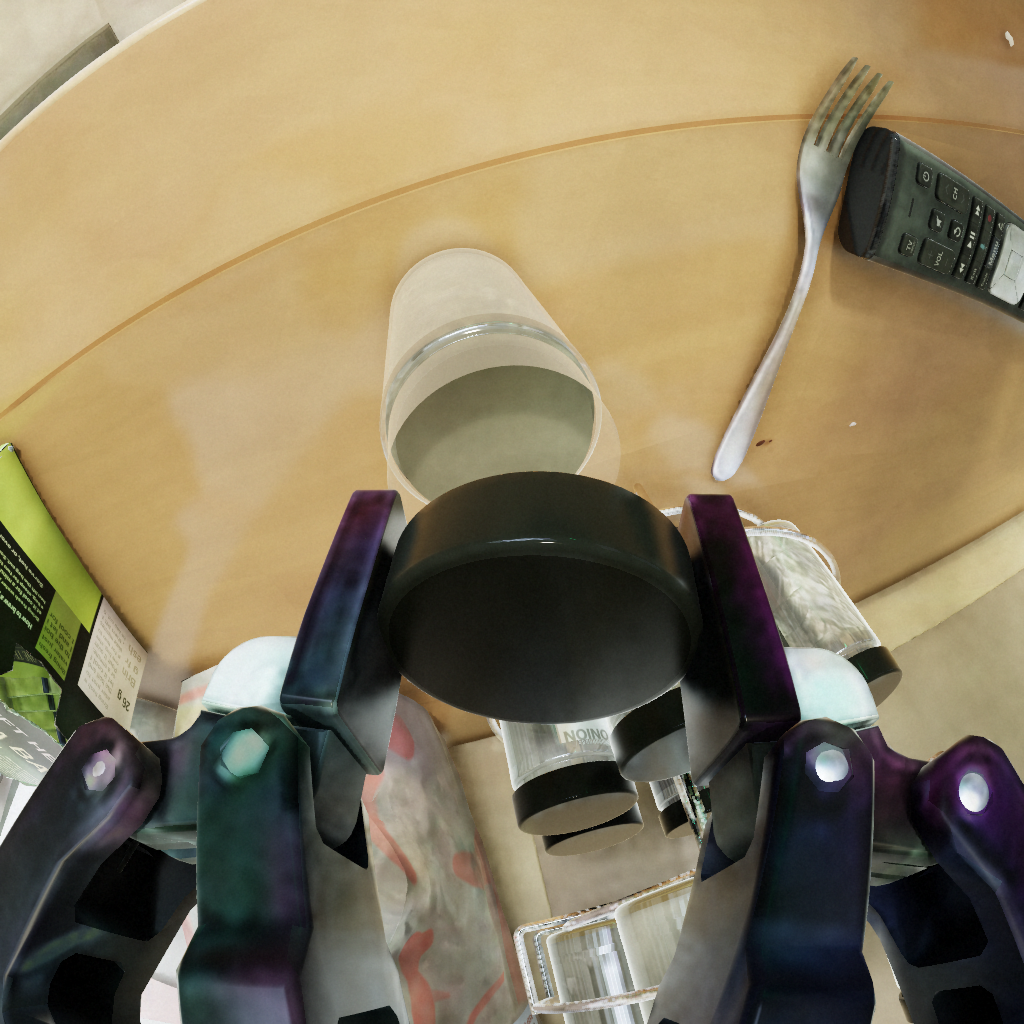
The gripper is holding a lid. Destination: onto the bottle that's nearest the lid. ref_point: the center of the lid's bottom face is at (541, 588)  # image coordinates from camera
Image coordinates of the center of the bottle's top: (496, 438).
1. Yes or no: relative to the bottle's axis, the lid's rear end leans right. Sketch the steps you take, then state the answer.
Leading end at (541, 588)
10 mm back along its center line: (539, 643)
If it were straight, that would be at (557, 640)
The difference has a component of 17.9 px left
At about 7.22 px/mm, that's 17.9 / 7.22 = 2.5 mm
Its rear end leans asin(2.5 / 10) = 14° that way, so its leading end points right
Answer: no
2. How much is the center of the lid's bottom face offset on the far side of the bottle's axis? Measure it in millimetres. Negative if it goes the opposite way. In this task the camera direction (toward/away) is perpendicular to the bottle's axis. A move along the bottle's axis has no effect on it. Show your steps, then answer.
Leading end at (541, 588), bottle at (496, 438)
Gap along the axis ≈ 30.1 mm
Pushed straight on, it lands at (508, 475)
Its miss has a component of 37.9 px farther from the camera
Scale that way ≈ 4.38 px/mm
Offset = 37.9 / 4.38 = 8.7 mm
Answer: 8.7
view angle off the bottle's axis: 32 deg
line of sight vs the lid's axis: 51 deg
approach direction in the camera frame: [-0.17, -0.62, 0.76]
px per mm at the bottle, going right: 5.4
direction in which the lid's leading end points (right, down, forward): [0.07, -0.67, 0.74]
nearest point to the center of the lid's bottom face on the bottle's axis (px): (528, 550)
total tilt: 14 deg
